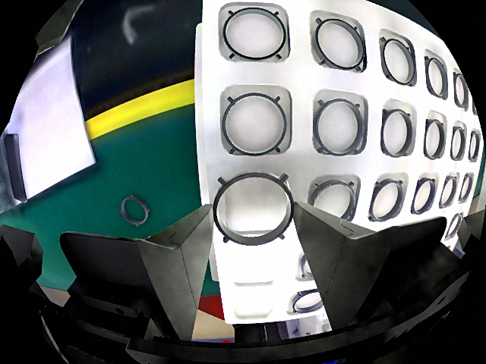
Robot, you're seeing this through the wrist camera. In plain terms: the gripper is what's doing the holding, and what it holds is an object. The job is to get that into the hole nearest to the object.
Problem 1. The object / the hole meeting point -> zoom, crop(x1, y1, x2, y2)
crop(150, 110, 340, 300)
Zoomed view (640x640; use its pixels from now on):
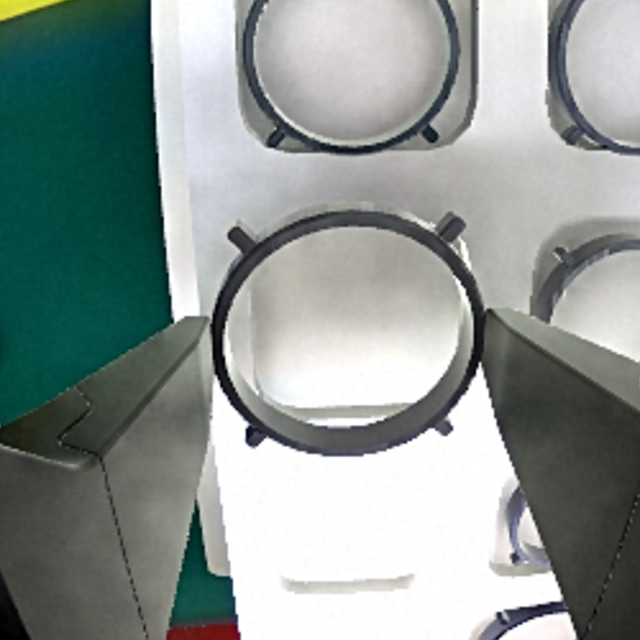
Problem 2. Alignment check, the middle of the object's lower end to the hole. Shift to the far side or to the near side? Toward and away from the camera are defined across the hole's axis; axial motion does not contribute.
far side
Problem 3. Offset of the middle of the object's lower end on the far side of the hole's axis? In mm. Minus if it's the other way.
-20.0
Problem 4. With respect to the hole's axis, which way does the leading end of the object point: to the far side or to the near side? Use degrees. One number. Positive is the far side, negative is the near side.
1
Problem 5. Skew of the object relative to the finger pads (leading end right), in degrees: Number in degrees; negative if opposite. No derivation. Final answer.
-1
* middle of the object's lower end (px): (346, 327)
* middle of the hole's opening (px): (359, 327)
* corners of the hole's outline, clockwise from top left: (243, 225), (473, 219), (458, 412), (255, 422)
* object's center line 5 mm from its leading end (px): (349, 340)
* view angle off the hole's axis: 27 deg
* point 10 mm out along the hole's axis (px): (364, 346)
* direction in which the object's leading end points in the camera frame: [-0.05, -0.31, 0.95]
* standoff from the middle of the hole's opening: 38.6 mm
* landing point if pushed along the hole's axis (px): (331, 253)
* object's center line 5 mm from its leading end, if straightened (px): (349, 340)
